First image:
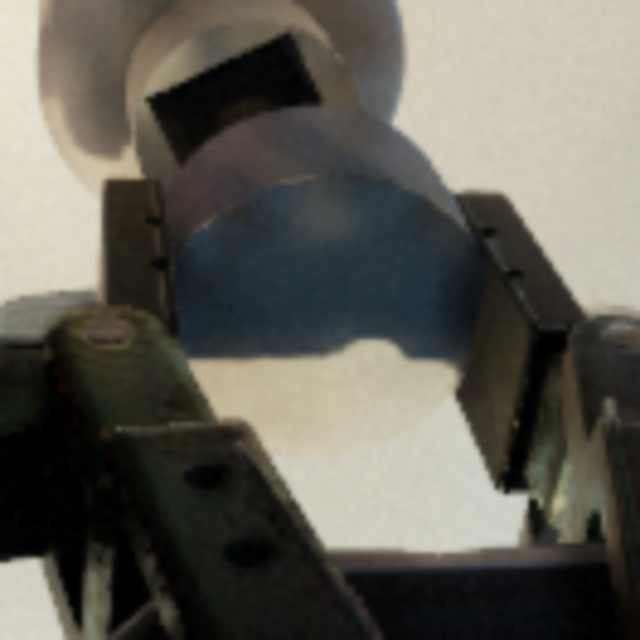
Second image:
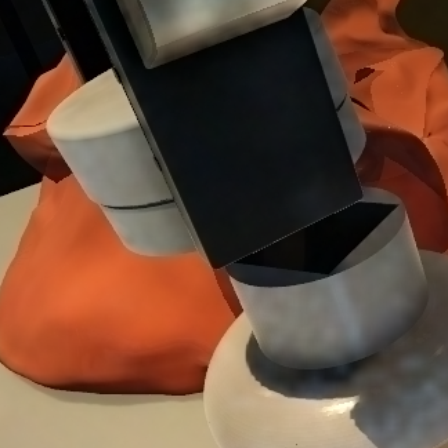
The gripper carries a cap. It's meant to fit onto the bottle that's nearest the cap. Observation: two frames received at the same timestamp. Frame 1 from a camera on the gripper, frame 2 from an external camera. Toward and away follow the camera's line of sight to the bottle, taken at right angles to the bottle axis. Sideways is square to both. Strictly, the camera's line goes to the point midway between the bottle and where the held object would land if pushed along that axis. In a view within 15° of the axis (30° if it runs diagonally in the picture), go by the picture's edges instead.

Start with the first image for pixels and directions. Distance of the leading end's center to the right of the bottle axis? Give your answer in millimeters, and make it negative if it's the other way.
1.0
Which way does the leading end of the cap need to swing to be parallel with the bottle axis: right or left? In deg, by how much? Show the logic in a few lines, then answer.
Leading end at (303, 243)
10 mm back along its center line: (313, 285)
If it were straight, that would be at (318, 279)
The difference has a component of 6.7 px left
At about 8.37 px/mm, that's 6.7 / 8.37 = 0.8 mm
Its rear end leans asin(0.8 / 10) = 5° that way, so its leading end points right
=> 5 deg left
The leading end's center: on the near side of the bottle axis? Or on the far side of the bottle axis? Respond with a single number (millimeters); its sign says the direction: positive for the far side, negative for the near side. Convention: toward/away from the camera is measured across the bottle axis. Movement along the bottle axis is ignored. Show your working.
The first image: leading end at (303, 243), bottle at (249, 131)
The second image: leading end at (245, 179), bottle at (315, 232)
Let g be the gap along the axis, d the offset away from the first image's camera, and s the offset to the right in the first image
s ≈ 1.0 mm
In the first image it looks 15.6 mm out along the axis: 0.39 g + 0.92 d - 0.01 s = 15.6
In the second image it looks 10.9 mm out along the axis: 0.89 g - 0.3 d - 0.34 s = 10.9
Solving: g = 16.1 mm, d = 10.2 mm
=> 10.2
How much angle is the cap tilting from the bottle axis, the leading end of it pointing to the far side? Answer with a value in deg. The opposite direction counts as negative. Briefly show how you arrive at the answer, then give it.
If it were straight, the cap would be seen about 28° from end-on
It's seen about 32° from end-on
Its rear end leans 32 - 28 = 4° to the far side, so its leading end points to the near side
=> -4
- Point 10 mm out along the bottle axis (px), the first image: (261, 159)
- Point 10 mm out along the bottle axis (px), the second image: (296, 180)
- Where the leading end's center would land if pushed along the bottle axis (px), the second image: (280, 267)
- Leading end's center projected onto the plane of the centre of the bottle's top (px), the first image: (282, 192)
